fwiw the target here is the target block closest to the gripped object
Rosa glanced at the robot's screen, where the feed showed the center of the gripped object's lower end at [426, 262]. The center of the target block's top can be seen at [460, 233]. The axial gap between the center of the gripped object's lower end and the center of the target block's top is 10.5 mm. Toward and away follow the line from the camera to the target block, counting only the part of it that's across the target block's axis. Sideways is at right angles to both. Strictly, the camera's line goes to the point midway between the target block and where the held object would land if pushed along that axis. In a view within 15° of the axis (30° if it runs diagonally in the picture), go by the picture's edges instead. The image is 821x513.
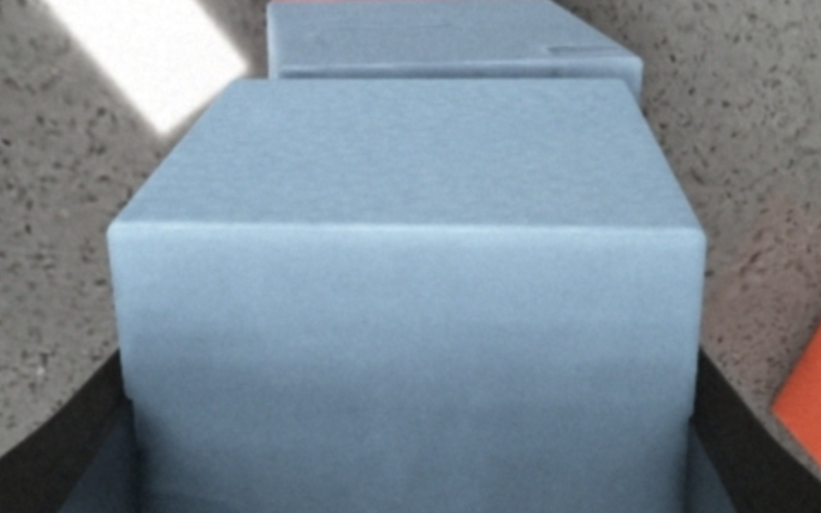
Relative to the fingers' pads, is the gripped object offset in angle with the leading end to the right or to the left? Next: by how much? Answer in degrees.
right, 1.1 degrees
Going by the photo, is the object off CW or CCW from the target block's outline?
It's off 1.8° CCW.
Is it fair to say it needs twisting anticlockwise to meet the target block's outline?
No
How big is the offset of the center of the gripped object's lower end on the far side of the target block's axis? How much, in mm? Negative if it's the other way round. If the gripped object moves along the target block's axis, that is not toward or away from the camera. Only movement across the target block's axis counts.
-3.1
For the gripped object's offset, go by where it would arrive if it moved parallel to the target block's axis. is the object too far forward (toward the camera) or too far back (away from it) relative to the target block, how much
too far forward, 3.1 mm
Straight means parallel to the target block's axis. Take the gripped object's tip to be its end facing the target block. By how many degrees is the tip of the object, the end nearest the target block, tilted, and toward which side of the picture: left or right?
11.3° to the right
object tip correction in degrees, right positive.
-11.3
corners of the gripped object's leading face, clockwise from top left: [229, 76], [626, 76], [608, 433], [253, 423]
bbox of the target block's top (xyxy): [276, 56, 648, 398]
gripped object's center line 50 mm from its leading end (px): [405, 464]
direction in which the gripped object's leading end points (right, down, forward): [0.09, -0.31, 0.95]
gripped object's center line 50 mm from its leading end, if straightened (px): [509, 461]
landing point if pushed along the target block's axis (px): [414, 234]
